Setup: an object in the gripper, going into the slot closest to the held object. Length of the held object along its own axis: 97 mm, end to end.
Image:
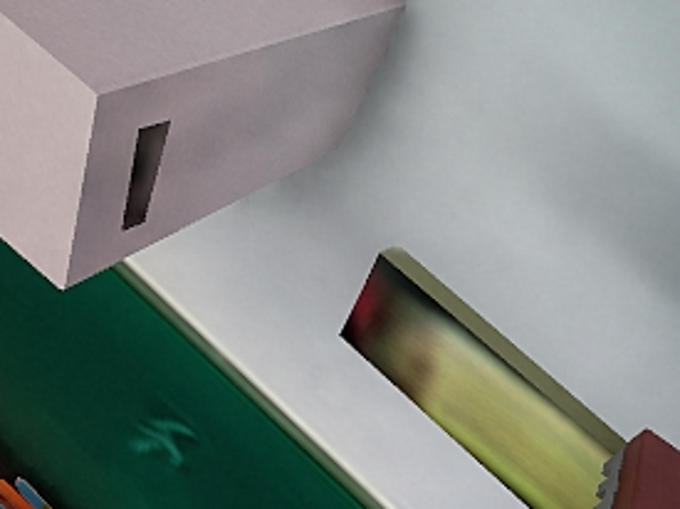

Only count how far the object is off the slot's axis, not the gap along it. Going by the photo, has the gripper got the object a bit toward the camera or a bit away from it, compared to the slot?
A bit away from the camera, 2 mm.
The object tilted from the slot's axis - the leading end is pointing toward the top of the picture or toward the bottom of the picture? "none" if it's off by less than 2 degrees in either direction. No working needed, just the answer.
none
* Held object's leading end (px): (362, 290)
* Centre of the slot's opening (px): (141, 179)
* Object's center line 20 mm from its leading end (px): (467, 382)
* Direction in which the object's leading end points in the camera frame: [-0.74, -0.66, 0.10]
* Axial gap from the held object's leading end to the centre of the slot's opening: 35 mm
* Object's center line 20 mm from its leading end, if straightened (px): (468, 380)
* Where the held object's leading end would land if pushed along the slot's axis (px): (184, 140)
